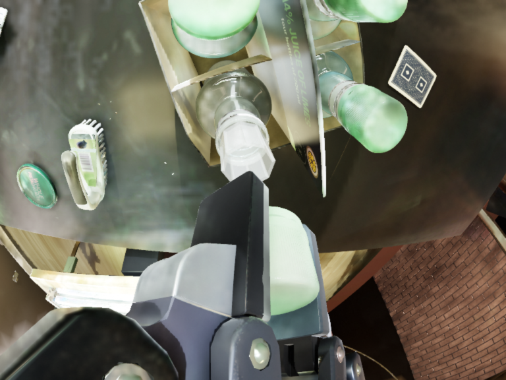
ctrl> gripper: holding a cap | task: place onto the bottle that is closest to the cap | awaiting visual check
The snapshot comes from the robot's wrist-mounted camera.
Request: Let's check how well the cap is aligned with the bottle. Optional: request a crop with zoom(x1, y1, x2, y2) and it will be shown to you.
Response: zoom(130, 110, 380, 360)
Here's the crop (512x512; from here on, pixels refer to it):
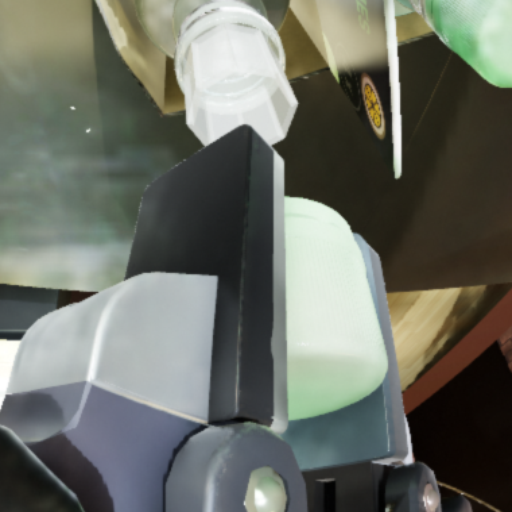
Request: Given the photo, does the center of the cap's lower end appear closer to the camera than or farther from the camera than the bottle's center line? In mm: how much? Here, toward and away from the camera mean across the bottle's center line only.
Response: farther, 9 mm
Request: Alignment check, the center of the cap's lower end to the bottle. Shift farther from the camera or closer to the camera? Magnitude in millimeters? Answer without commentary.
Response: closer, 9 mm
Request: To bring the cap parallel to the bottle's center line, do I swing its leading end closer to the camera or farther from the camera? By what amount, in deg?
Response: closer, 1°
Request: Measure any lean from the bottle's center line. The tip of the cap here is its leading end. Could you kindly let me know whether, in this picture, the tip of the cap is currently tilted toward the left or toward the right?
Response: The tip is tilted toward the right.
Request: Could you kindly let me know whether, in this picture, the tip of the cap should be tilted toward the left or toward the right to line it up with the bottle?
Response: The tip should be tilted toward the left.
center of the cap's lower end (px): (273, 254)
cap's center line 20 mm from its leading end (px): (288, 374)
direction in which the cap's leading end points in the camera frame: [-0.07, -0.63, 0.77]
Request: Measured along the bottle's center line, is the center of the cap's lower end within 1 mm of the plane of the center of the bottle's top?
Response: no
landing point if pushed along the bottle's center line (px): (248, 150)
